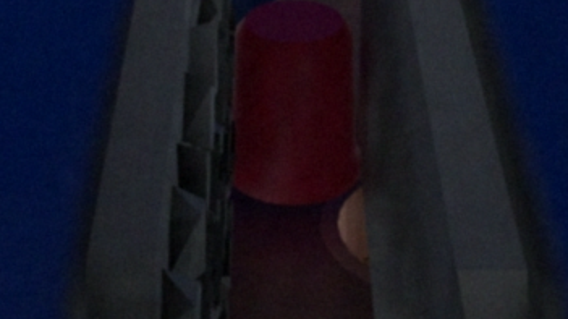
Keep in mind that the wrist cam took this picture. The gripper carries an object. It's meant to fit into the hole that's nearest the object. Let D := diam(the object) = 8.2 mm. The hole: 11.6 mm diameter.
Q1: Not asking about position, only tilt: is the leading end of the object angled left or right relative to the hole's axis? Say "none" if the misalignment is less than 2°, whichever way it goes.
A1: none

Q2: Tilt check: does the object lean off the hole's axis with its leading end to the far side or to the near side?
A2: Near side

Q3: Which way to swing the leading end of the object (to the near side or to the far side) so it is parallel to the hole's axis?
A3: Far side
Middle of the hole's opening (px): (432, 224)
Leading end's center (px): (293, 168)
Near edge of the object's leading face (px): (289, 205)
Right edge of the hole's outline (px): (526, 227)
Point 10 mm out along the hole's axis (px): (438, 88)
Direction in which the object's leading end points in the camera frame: [0.01, 0.90, 0.43]
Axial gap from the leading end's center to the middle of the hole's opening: 4 mm
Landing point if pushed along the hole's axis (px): (293, 225)
